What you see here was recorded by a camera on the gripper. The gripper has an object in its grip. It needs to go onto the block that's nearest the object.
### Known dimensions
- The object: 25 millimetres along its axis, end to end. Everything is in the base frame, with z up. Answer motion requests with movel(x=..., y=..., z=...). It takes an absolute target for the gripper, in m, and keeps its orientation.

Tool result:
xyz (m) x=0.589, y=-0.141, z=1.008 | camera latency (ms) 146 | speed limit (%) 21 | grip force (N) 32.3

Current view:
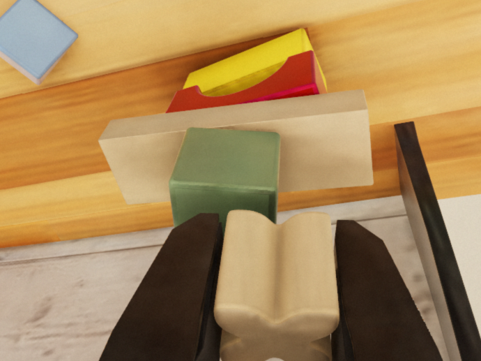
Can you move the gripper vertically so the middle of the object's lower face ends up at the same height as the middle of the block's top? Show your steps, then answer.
Now at x=0.589, y=-0.141, z=1.008
Move by x=0.000, y=0.000, z=-0.009
x: 0.589 + 0.000 = 0.589
y: -0.141 + 0.000 = -0.141
z: 1.008 - 0.009 = 0.999
Answer: movel(x=0.589, y=-0.141, z=0.999)
